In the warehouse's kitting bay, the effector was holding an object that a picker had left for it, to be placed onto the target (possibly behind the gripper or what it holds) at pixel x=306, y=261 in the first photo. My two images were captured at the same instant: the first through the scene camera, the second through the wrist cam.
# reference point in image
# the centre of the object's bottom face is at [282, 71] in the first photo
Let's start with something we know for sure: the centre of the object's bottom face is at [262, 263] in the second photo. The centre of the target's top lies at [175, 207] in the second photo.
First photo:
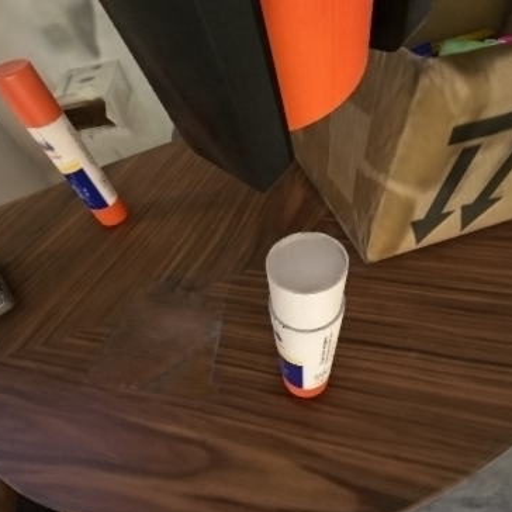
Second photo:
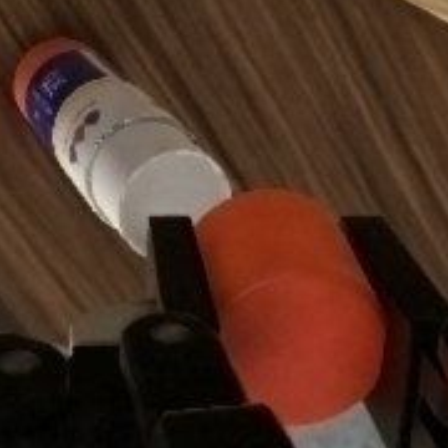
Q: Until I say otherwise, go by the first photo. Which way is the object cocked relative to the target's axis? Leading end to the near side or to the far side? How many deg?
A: far side, 12.9 degrees
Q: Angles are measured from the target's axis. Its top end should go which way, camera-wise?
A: Away from the camera.
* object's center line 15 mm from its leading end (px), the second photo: [281, 314]
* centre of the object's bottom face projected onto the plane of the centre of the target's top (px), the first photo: [292, 250]
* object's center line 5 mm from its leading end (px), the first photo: [277, 32]
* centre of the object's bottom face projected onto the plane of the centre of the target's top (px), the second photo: [177, 179]
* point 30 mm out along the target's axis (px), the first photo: [307, 150]
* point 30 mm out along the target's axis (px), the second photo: [234, 269]
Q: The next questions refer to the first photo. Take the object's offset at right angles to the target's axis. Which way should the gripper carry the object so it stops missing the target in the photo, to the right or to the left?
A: It should carry it to the right.
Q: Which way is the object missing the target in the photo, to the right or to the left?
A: It's missing it to the left.
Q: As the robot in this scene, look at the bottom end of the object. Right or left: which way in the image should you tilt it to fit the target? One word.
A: left
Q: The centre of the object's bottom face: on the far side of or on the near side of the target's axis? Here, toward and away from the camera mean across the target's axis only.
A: far side
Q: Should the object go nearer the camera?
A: Yes
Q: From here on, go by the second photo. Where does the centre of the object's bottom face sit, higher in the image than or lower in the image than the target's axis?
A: higher
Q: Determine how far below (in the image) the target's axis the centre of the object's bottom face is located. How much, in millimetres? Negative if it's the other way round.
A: -5.9
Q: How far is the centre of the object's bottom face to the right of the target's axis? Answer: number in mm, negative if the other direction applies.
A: 0.2
